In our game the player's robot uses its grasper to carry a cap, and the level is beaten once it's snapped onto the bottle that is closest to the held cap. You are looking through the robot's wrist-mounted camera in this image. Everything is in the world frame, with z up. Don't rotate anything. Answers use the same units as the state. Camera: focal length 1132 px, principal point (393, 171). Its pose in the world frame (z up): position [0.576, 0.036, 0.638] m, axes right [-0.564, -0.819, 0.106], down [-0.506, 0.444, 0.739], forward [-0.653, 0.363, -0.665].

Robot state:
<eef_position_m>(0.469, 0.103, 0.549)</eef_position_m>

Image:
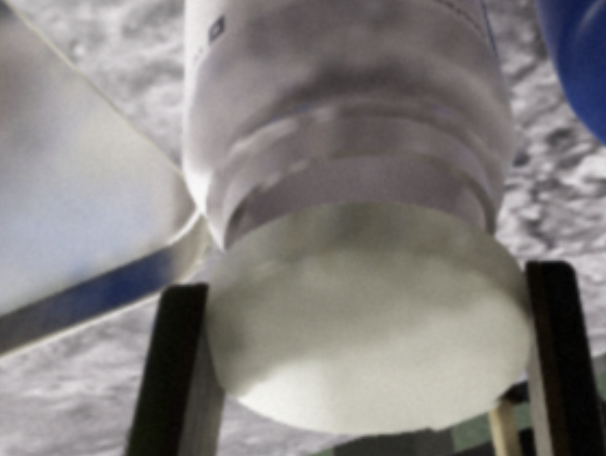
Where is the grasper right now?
(0.469, 0.103, 0.549)
